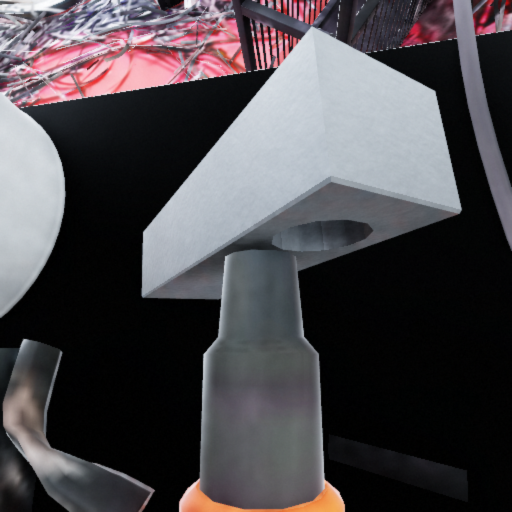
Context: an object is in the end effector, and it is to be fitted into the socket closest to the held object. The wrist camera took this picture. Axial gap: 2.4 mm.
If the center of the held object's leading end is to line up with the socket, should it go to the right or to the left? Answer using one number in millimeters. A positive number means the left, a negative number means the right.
-11.9
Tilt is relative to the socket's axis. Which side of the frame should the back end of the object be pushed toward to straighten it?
Right
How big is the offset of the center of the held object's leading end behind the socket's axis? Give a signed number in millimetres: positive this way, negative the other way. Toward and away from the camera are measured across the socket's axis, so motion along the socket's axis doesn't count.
2.6
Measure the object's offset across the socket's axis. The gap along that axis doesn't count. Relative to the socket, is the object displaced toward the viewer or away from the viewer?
Away from the viewer
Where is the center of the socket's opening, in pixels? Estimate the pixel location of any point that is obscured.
(321,237)
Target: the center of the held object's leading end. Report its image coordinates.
(260,258)
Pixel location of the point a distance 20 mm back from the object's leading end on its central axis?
(261,365)
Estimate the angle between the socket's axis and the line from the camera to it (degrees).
73°
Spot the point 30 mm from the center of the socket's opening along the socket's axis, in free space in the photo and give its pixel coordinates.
(340,409)
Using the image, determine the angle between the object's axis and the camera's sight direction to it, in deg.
76°
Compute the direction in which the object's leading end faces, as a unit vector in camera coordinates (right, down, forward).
[0.00, -0.97, 0.25]
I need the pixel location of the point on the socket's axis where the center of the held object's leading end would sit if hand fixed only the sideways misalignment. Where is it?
(322,249)
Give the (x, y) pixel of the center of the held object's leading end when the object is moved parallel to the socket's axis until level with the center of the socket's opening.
(259,247)
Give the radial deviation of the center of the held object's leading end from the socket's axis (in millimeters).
12.1 mm
